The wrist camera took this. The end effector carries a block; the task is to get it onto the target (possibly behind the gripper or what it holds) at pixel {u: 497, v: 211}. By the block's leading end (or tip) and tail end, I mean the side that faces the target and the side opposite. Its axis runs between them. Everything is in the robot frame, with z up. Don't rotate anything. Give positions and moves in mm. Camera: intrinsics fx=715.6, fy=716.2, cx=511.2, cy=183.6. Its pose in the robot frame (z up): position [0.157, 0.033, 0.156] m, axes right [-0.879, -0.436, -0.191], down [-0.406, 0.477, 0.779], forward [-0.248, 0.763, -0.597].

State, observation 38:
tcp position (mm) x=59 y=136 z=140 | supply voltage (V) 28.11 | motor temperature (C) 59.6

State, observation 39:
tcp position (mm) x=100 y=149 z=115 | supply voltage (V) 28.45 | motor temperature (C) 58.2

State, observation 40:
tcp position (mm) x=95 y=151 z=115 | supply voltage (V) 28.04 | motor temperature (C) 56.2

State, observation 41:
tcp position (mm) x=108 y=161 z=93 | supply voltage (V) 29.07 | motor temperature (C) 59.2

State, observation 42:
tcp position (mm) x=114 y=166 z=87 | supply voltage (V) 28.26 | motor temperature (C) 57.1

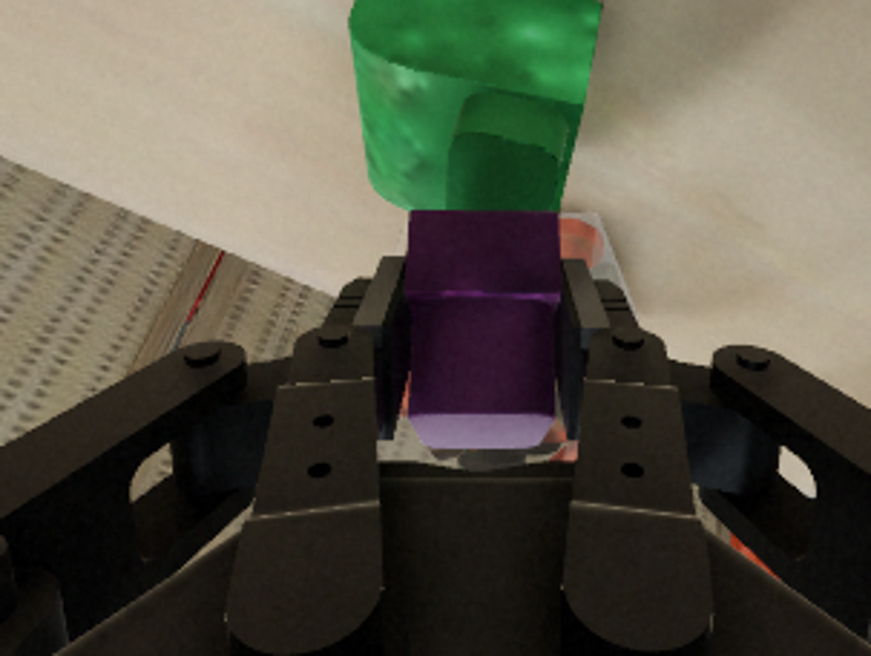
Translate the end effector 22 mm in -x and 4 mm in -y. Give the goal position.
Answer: x=92 y=162 z=87
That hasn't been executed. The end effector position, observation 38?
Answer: x=59 y=136 z=140
